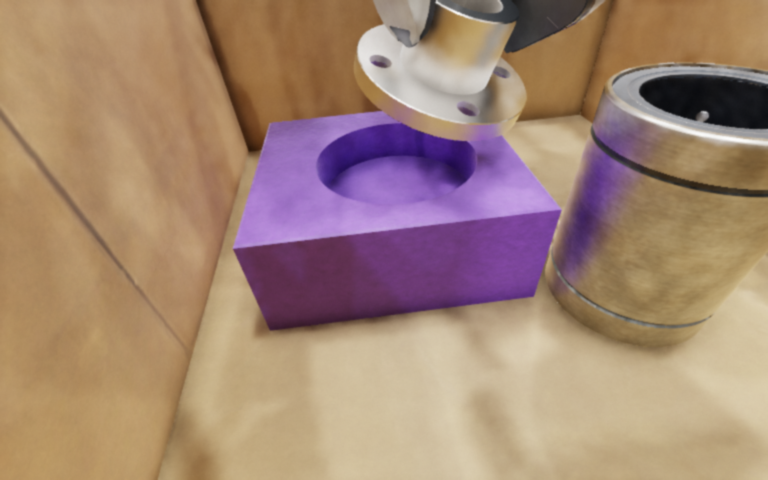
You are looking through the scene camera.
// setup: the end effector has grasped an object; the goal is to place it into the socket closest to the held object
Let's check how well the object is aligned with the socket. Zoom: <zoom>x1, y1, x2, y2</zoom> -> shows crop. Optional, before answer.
<zoom>220, 0, 620, 400</zoom>
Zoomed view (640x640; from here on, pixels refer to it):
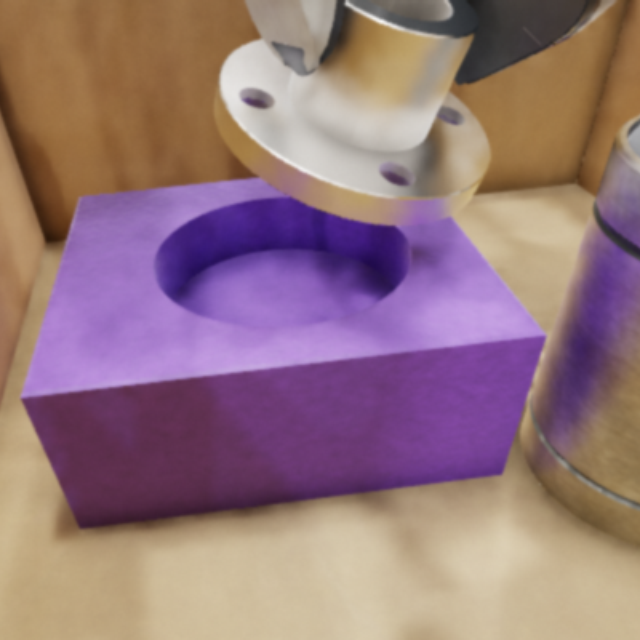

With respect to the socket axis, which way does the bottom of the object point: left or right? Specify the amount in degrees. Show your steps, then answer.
Bottom at (348, 135)
20 mm back along its center line: (386, 32)
If it were straight, that would be at (352, 21)
The difference has a component of 33.0 px right
At about 5.7 px/mm, that's 33.0 / 5.7 = 5.8 mm
Its back end leans asin(5.8 / 20) = 17° that way, so its bottom points left
Answer: 17° left

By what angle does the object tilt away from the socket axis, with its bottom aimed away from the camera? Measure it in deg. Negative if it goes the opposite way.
11
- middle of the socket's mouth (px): (280, 251)
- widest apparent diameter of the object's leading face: 274 px
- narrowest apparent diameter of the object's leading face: 140 px
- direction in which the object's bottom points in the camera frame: [-0.22, 0.58, 0.78]
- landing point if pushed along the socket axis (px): (344, 250)
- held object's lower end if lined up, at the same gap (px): (275, 138)
